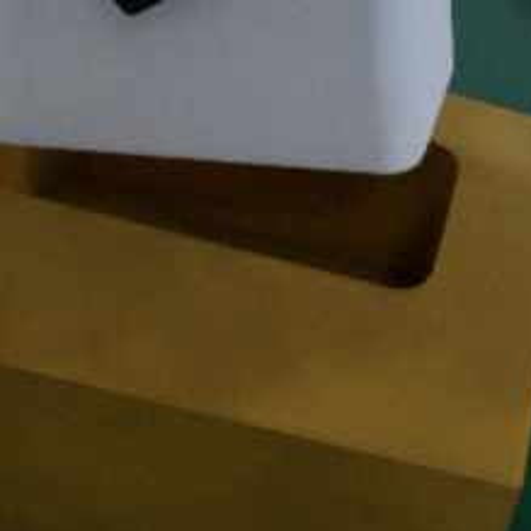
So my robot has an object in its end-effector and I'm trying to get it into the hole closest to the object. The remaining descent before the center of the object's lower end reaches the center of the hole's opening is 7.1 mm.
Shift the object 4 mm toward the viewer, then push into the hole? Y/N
No. Tilt the object's rear end 13° to the right and 4° toward the viewer, pivoting on its lower end. Then make that move, and guide it straight in.
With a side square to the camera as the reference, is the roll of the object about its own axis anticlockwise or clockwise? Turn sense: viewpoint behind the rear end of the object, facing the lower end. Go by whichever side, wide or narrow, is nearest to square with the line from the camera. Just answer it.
Clockwise
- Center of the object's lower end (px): (226, 102)
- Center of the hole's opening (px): (225, 160)
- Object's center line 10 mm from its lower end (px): (215, 37)
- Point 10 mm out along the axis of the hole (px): (231, 103)
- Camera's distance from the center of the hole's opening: 21.1 cm
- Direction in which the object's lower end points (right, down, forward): [-0.03, 0.75, 0.66]
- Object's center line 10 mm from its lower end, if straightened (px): (233, 41)
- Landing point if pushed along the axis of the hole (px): (222, 143)
